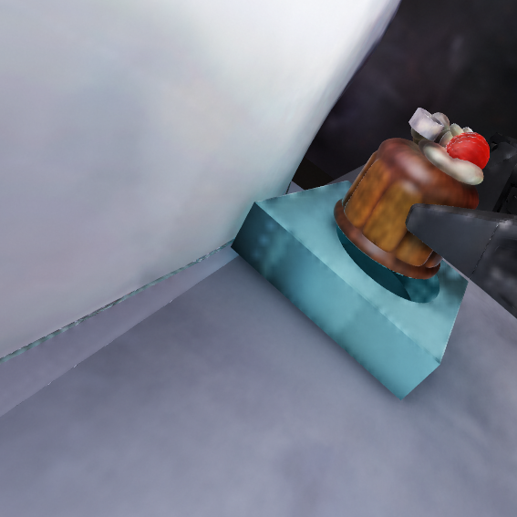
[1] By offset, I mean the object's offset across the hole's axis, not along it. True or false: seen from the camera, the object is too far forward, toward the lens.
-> False
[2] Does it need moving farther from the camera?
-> No.
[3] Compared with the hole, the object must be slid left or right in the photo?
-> Right
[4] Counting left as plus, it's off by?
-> 6.7 mm
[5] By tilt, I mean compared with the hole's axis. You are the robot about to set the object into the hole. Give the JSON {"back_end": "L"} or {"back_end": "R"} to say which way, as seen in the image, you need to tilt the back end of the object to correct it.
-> {"back_end": "R"}
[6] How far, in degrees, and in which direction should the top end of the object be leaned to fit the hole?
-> 4° to the right
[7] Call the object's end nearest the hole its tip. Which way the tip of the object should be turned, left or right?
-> It should be turned to the left.
